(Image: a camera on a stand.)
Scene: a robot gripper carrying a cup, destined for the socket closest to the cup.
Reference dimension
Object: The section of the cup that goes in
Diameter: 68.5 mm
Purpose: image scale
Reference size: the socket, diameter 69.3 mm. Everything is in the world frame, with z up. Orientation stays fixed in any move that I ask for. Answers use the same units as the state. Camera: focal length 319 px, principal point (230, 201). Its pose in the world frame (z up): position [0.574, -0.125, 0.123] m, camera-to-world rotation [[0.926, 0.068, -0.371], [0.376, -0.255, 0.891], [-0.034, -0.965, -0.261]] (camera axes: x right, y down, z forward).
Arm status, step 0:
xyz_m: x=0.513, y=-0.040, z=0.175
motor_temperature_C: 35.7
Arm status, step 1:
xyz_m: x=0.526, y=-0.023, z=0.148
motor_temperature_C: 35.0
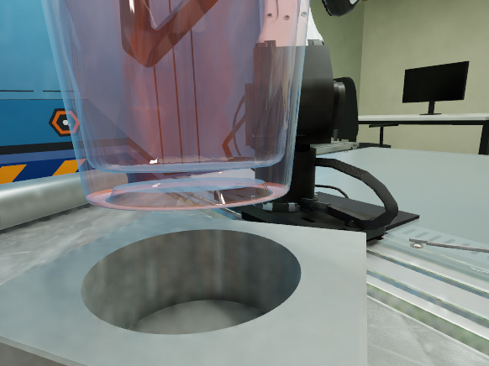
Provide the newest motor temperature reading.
35.0 C
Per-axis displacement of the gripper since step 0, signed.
x=0.013, y=0.017, z=-0.027
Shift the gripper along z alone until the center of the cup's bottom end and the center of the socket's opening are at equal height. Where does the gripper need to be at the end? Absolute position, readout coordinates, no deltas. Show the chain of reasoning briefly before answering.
Now at x=0.526, y=-0.023, z=0.148
Move by x=0.000, y=0.000, z=-0.024
x: 0.526 + 0.000 = 0.526
y: -0.023 + 0.000 = -0.023
z: 0.148 - 0.024 = 0.124
So: x=0.526, y=-0.023, z=0.124
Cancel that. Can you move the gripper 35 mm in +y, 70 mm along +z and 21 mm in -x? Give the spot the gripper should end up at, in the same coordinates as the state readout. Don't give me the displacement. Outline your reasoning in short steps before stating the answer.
Now at x=0.526, y=-0.023, z=0.148
Move by x=-0.021, y=0.035, z=0.070
x: 0.526 - 0.021 = 0.505
y: -0.023 + 0.035 = 0.012
z: 0.148 + 0.070 = 0.218
So: x=0.505, y=0.012, z=0.218
